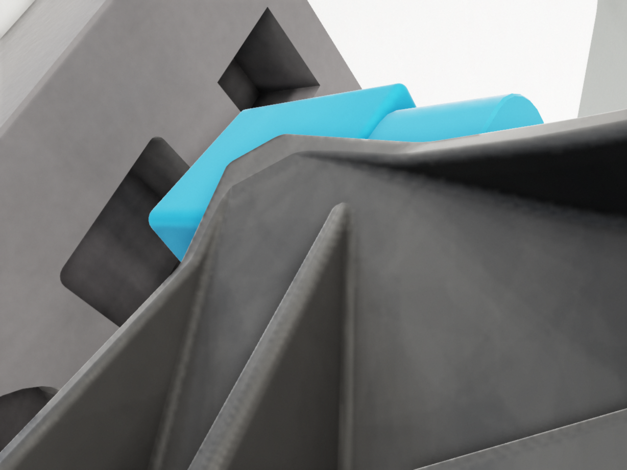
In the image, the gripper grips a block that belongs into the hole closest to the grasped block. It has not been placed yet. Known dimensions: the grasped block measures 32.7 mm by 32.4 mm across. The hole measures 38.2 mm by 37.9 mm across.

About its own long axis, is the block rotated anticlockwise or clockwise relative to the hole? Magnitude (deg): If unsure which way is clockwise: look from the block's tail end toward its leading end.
8.8° clockwise
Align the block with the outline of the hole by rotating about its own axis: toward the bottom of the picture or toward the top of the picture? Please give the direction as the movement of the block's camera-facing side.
down
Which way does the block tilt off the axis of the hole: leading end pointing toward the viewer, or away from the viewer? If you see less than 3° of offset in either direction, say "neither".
away
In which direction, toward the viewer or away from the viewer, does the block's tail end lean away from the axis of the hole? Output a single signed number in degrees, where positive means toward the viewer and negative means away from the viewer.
4.5
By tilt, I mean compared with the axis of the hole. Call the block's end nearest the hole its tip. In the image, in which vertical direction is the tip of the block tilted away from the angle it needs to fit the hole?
Down
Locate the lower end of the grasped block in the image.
x=245, y=222
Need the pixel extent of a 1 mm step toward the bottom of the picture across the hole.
4.6
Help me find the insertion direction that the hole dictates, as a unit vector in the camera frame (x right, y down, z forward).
[-0.77, -0.04, 0.64]
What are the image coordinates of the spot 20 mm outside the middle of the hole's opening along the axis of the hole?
x=231, y=261
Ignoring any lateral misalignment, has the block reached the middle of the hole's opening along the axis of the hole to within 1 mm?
no
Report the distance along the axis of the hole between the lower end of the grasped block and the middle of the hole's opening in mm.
24 mm
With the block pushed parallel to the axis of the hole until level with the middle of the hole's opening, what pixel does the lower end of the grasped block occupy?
x=170, y=218
